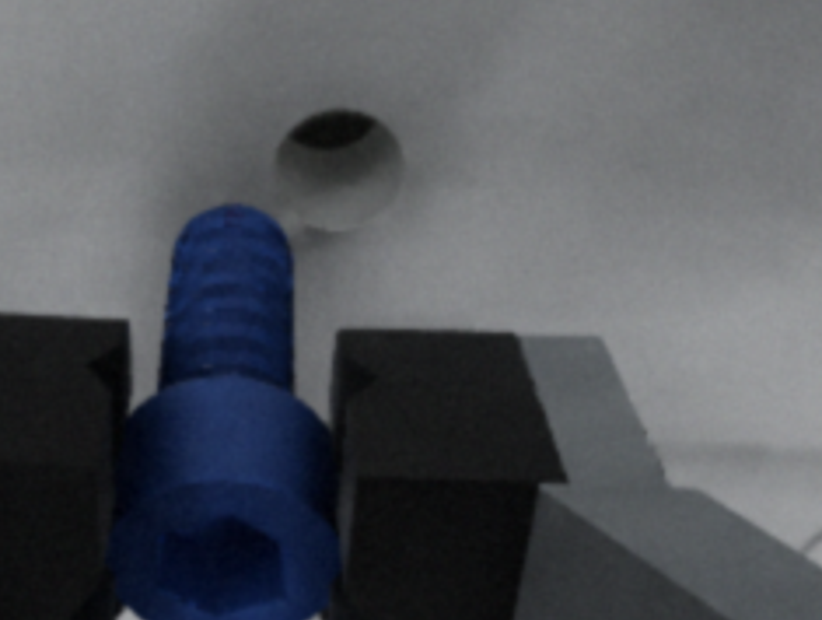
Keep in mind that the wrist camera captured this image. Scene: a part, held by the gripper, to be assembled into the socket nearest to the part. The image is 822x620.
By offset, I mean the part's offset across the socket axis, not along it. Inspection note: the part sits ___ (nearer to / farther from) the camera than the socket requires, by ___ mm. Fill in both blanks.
Farther from, 4.0 mm

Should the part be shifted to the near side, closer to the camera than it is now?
Yes

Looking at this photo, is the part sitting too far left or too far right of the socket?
It's sitting too far left.

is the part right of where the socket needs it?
no

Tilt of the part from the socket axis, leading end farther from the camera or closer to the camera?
closer

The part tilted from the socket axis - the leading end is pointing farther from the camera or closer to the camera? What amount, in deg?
6.1 degrees closer

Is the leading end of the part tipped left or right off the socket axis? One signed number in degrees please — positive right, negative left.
1.6

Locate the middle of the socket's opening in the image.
[339, 171]

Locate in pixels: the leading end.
[233, 255]

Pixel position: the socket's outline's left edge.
[274, 176]

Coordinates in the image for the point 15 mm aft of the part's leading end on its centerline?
[229, 397]

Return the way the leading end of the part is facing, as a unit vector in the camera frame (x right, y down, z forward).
[-0.01, -0.64, 0.77]

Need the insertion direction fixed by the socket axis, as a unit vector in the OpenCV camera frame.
[-0.03, -0.55, 0.84]

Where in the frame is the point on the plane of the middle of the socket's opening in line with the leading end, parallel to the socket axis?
[233, 232]

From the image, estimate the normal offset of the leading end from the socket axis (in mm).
8.6
